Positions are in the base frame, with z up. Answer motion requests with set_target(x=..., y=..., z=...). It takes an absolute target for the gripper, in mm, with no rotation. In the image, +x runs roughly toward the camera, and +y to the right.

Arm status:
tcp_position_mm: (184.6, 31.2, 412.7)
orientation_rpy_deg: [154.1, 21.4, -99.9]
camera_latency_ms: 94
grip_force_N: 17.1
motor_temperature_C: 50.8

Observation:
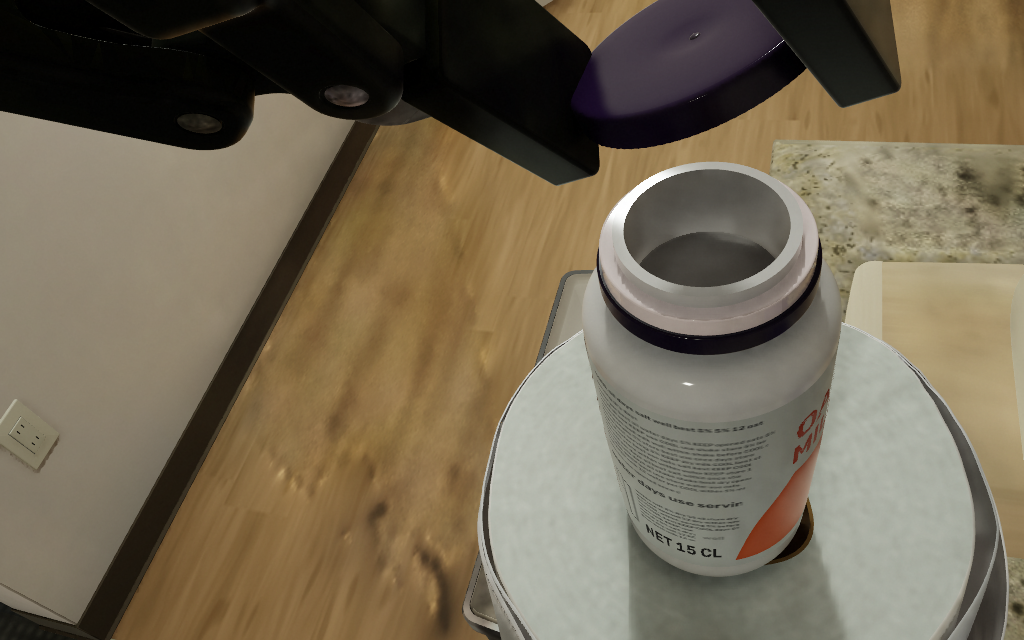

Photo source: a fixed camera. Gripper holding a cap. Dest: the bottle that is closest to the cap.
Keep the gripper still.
set_target(x=184.6, y=31.2, z=412.7)

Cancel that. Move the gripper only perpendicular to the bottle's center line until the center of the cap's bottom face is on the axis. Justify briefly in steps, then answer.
Now at (184.6, 31.2, 412.7)
Move by (-0.1, -0.1, 0.0)
x: 184.6 - 0.1 = 184.5
y: 31.2 - 0.1 = 31.1
z: 412.7 + 0.0 = 412.7
Answer: set_target(x=184.5, y=31.1, z=412.7)
